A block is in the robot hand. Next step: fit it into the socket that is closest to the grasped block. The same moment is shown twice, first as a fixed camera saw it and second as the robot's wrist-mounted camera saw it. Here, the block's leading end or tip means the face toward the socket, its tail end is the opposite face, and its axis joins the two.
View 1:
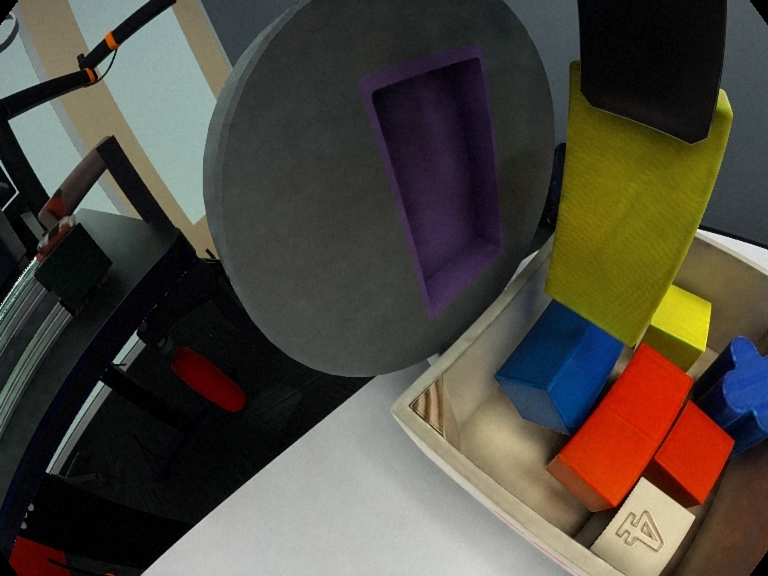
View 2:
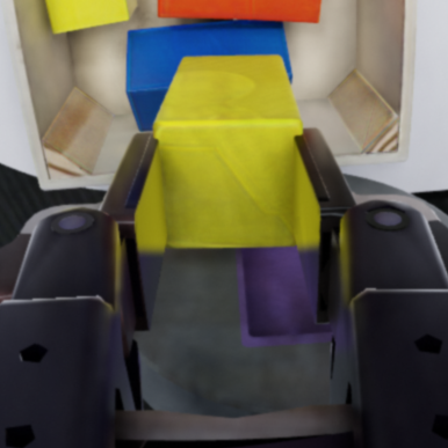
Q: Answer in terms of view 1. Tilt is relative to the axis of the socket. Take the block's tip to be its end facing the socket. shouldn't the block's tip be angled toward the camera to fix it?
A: no

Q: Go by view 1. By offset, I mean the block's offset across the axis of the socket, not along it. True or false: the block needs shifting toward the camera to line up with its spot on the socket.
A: True

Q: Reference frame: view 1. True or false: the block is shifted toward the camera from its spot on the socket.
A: False

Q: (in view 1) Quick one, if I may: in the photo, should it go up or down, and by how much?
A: Down, 13 mm

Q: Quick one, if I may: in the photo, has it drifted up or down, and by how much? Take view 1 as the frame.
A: Up, 13 mm

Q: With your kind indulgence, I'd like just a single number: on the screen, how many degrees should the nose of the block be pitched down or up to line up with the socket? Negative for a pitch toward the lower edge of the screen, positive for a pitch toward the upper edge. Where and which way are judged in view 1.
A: -2.9°

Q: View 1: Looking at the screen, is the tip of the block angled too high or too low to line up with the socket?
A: Too high
